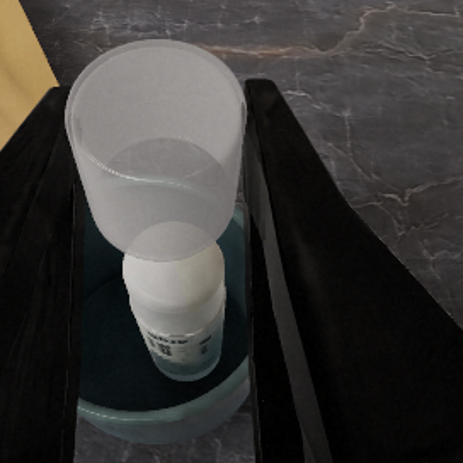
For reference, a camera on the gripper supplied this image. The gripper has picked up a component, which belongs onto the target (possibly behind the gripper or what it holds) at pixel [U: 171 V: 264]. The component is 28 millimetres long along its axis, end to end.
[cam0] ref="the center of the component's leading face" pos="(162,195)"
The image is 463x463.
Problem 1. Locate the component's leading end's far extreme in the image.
(154,135)
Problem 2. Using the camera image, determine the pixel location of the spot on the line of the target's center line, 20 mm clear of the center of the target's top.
(165,226)
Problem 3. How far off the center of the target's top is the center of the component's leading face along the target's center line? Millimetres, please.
31.9 mm
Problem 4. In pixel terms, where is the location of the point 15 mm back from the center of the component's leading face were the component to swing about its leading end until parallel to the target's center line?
(156,148)
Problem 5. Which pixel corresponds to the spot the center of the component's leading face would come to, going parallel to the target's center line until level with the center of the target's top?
(172,262)
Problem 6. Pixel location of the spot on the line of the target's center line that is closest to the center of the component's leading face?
(161,197)
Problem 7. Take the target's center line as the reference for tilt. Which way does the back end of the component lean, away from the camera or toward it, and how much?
Toward the camera, 3 degrees.
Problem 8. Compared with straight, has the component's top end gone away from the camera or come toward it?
Toward
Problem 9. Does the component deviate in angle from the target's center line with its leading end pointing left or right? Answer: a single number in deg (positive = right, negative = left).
-1
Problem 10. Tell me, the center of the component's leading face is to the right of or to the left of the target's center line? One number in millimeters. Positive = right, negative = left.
0.3
